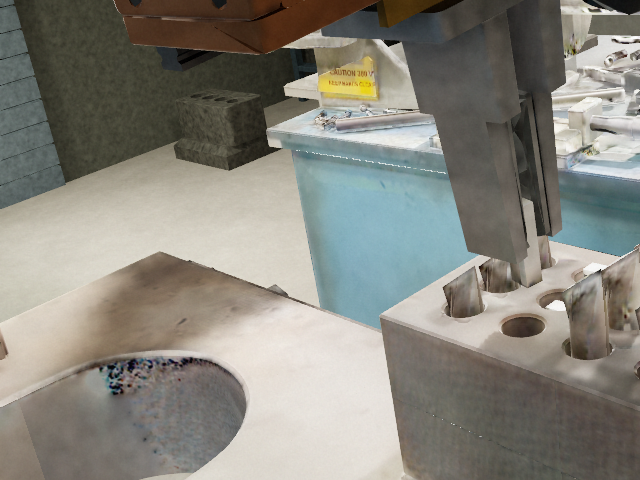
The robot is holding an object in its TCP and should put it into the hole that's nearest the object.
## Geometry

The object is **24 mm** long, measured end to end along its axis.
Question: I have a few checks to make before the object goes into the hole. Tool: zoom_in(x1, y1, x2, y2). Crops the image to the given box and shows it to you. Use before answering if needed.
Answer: zoom_in(480, 240, 590, 350)
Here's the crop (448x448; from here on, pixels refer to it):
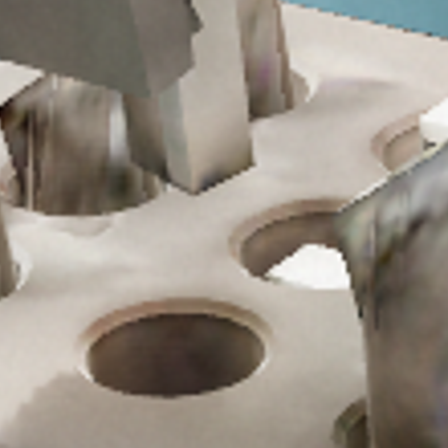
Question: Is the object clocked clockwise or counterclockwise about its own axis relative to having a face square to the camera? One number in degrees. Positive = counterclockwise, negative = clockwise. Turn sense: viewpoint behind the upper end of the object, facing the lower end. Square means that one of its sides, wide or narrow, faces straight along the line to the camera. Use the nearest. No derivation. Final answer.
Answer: +35
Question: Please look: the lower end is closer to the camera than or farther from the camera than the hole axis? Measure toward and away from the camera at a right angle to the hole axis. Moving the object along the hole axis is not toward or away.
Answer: farther
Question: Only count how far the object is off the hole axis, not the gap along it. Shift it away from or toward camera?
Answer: Toward
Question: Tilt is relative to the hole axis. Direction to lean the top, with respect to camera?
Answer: Away from the camera.
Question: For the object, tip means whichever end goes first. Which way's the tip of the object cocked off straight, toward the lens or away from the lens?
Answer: Away
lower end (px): (189, 167)
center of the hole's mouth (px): (174, 347)
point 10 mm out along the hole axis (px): (161, 212)
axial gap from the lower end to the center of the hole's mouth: 0.012 m
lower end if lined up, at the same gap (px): (159, 183)
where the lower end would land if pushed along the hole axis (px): (203, 330)
